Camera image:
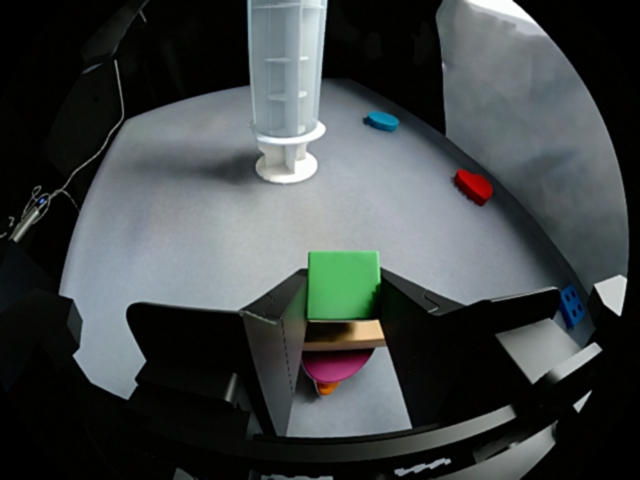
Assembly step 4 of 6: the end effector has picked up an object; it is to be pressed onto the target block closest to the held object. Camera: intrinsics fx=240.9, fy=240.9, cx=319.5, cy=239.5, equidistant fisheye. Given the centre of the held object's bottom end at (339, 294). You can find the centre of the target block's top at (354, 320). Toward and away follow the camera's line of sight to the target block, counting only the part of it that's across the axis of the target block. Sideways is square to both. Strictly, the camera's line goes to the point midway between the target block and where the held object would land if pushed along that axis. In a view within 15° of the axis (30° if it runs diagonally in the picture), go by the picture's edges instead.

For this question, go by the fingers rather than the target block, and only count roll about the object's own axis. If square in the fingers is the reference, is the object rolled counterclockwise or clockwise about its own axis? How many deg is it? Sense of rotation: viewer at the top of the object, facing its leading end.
2 degrees clockwise
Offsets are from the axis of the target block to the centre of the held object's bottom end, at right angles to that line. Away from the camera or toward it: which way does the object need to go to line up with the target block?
toward
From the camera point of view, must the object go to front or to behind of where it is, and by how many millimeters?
To front, 6.4 mm
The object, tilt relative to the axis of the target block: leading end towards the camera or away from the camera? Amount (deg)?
18 degrees away
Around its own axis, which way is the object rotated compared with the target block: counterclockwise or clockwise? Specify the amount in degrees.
2 degrees clockwise
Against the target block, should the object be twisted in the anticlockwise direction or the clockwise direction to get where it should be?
anticlockwise
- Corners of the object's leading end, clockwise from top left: (311, 266), (368, 266), (370, 321), (309, 321)
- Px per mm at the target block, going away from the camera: 1.8
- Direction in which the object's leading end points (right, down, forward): [0.02, 0.36, 0.93]
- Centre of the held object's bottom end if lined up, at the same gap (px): (357, 314)
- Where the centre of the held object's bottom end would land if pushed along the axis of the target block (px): (337, 301)
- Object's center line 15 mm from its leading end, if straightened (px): (344, 279)
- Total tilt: 18 degrees
